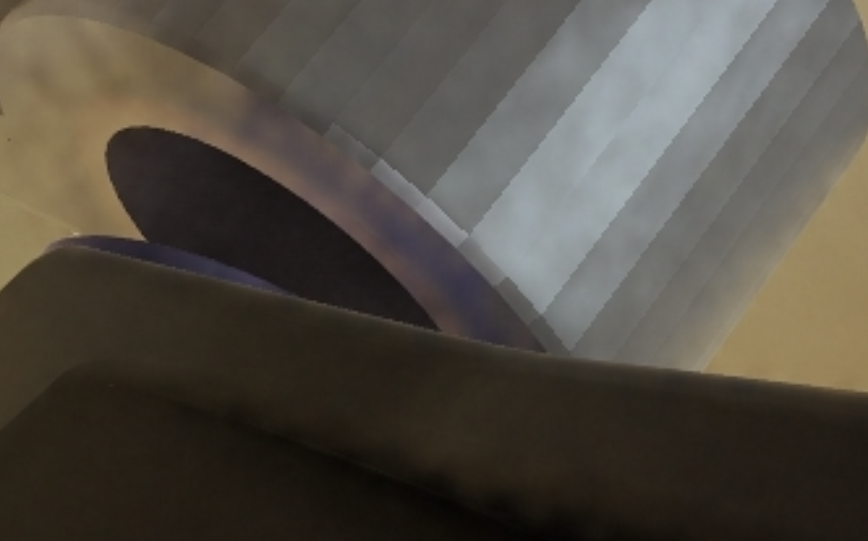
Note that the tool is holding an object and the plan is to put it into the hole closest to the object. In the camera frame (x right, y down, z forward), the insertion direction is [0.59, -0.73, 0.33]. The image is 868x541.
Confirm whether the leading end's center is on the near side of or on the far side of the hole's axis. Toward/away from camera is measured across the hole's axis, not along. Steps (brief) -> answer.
Leading end at [230, 339], hole at [285, 286]
Gap along the axis ≈ 4.4 mm
Pushed straight in, it lands at [290, 265]
Its miss has a component of 19.6 px to the near side
Scale that way ≈ 7.23 px/mm
Offset = 19.6 / 7.23 = 2.7 mm
So: Near side
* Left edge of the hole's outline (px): [107, 142]
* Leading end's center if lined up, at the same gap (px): [226, 359]
